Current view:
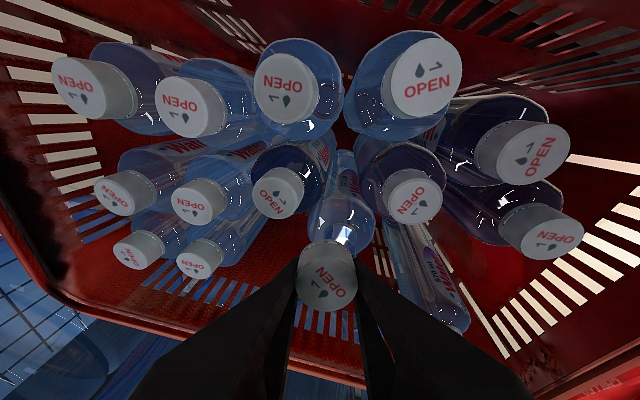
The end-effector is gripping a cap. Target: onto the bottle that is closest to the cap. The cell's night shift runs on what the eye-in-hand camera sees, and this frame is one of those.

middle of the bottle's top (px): (339, 250)
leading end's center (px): (325, 264)
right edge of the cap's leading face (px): (353, 265)
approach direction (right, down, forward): [0.12, -0.44, 0.89]
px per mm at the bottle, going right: 1.4
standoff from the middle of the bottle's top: 27 mm
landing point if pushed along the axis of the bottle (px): (329, 236)

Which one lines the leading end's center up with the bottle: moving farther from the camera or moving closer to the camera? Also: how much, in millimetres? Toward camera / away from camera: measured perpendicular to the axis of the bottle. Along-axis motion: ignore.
farther, 12 mm

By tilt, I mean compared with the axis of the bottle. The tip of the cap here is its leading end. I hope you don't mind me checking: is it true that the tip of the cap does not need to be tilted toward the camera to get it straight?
No

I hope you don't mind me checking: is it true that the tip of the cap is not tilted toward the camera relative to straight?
Yes

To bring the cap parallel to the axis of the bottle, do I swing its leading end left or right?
right

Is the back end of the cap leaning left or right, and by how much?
Right, 5.8°

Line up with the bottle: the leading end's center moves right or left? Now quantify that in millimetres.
right, 8 mm

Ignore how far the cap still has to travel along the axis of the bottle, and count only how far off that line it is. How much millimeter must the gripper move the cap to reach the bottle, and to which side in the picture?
8 mm to the right
